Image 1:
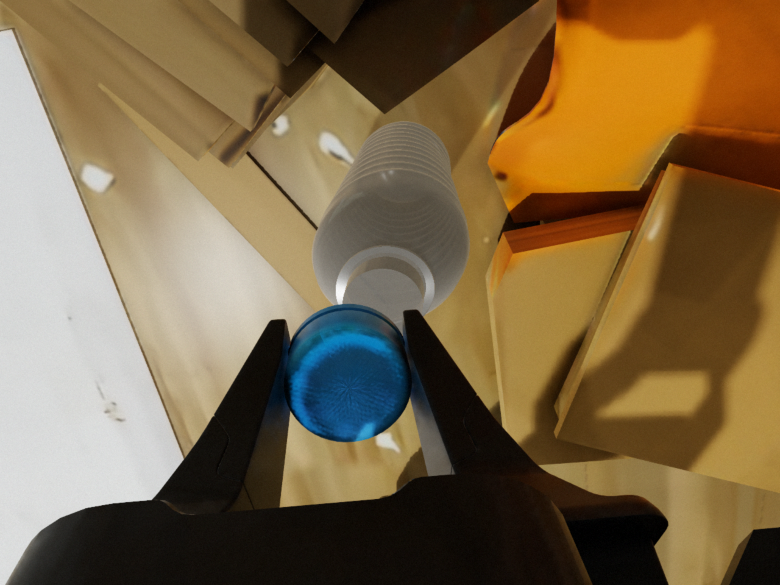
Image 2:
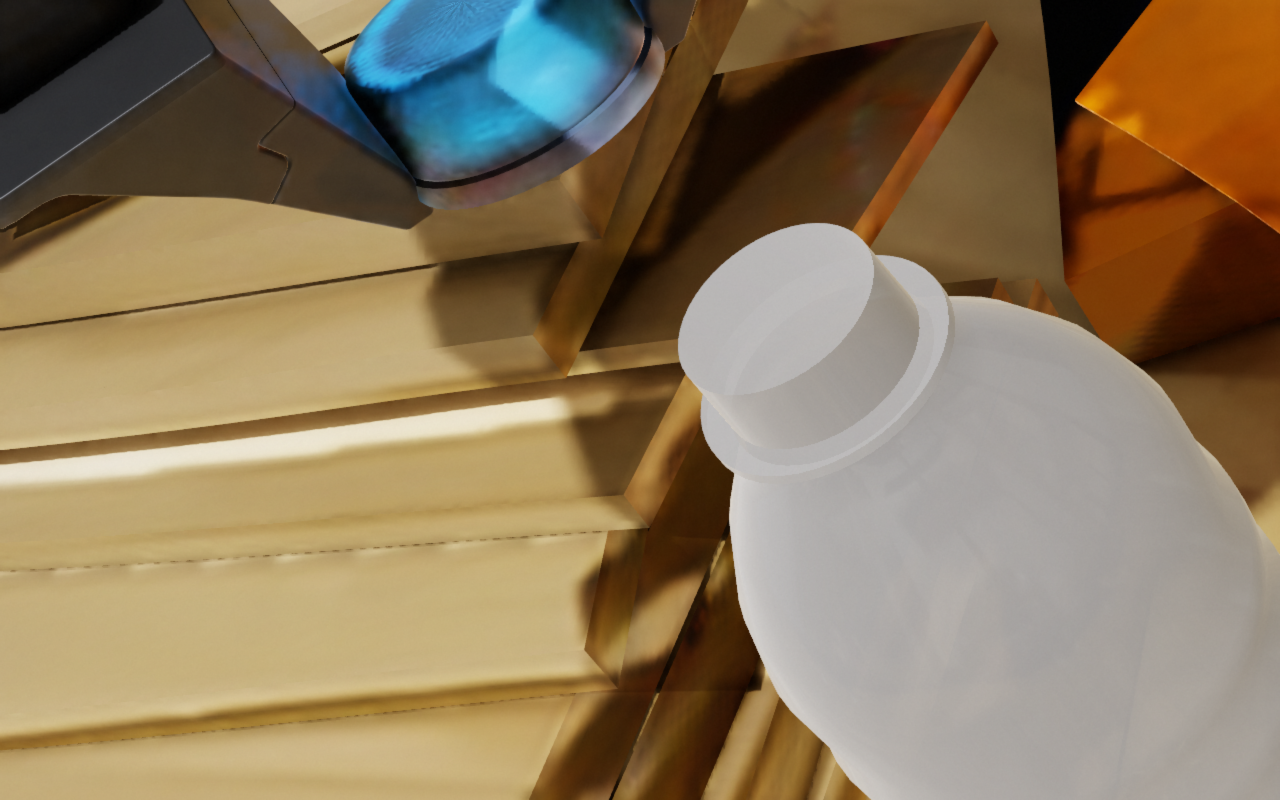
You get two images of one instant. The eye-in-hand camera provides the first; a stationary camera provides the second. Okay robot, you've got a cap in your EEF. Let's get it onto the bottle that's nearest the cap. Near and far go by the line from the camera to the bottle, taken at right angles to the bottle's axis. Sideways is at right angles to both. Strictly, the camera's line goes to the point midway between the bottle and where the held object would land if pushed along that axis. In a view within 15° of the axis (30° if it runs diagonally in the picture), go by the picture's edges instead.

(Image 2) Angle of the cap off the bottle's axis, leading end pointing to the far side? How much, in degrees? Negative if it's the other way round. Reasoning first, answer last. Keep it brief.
If it were straight, the cap would be seen about 57° from end-on
It's seen about 66° from end-on
Its tail end leans 66 - 57 = 9° to the far side, so its leading end points to the near side
Answer: -9

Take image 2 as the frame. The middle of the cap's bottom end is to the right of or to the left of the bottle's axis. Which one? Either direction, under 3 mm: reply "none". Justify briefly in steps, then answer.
Leading end at [536, 117], bottle at [774, 307]
Gap along the axis ≈ 38.9 mm
Pushed straight on, it lands at [706, 335]
Its miss has a component of 70.6 px left
Scale that way ≈ 8.43 px/mm
Offset = 70.6 / 8.43 = 8.4 mm
Answer: left

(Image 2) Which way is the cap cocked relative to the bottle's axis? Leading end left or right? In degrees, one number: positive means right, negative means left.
-5

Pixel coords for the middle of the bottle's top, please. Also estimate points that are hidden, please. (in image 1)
[382, 305]

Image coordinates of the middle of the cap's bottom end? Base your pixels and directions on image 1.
[348, 361]

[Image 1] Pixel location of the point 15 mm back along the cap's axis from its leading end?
[349, 385]

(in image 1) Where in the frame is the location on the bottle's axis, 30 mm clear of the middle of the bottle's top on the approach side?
[380, 354]

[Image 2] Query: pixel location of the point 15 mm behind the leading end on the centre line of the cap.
[468, 8]

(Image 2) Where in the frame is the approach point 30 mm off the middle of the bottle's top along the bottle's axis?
[648, 138]

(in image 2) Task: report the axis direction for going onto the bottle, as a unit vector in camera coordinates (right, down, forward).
[0.50, 0.60, 0.62]

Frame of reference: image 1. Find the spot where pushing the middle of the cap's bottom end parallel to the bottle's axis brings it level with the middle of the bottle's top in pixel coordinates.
[356, 295]
